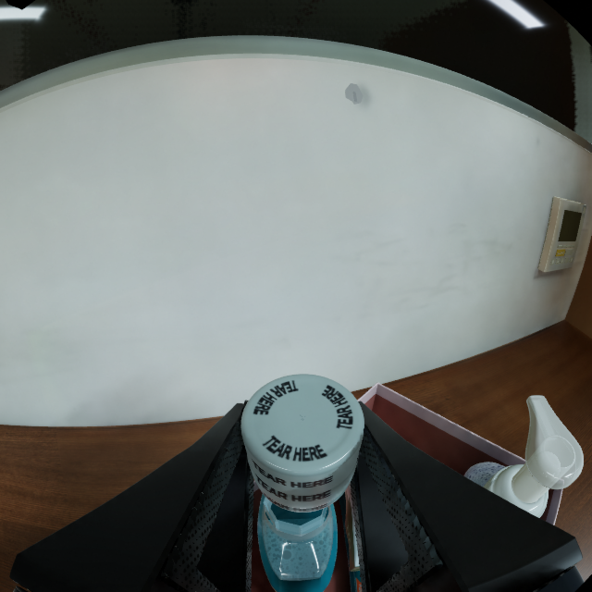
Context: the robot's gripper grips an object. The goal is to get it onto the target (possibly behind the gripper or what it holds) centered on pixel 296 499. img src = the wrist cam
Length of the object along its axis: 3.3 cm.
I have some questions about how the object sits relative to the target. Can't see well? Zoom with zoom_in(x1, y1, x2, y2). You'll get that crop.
zoom_in(180, 340, 420, 580)
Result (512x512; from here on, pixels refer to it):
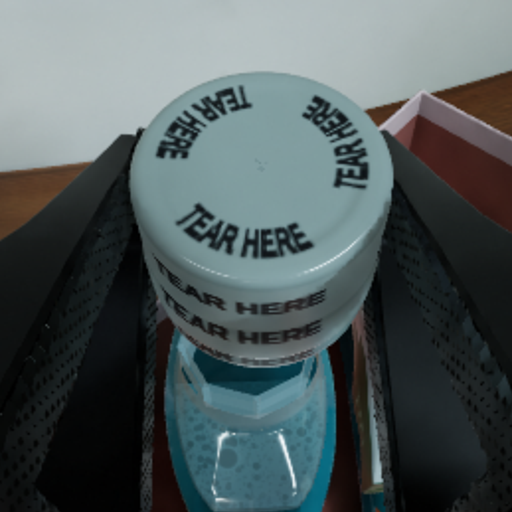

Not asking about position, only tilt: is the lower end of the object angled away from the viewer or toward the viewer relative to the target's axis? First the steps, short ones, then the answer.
If it were straight, the object would be seen about 29° from end-on
It's seen about 24° from end-on
Its top leans 29 - 24 = 5° toward the viewer, so its lower end points away from the viewer
=> away

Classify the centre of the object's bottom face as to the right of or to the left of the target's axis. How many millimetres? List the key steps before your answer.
Lower end at (262, 275), target at (249, 340)
Gap along the axis ≈ 26.8 mm
Pushed straight on, it lands at (261, 341)
Its miss has a component of 12.0 px to the right
Scale that way ≈ 5.41 px/mm
Offset = 12.0 / 5.41 = 2.2 mm
=> right, 2.2 mm

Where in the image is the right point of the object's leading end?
(364, 271)

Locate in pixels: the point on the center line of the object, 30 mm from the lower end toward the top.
(261, 175)

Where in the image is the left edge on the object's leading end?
(160, 273)

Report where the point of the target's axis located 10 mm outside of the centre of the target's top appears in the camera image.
(248, 318)

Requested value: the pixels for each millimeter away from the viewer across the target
4.6

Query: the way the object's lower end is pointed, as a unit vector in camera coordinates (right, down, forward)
[0.02, 0.84, 0.55]
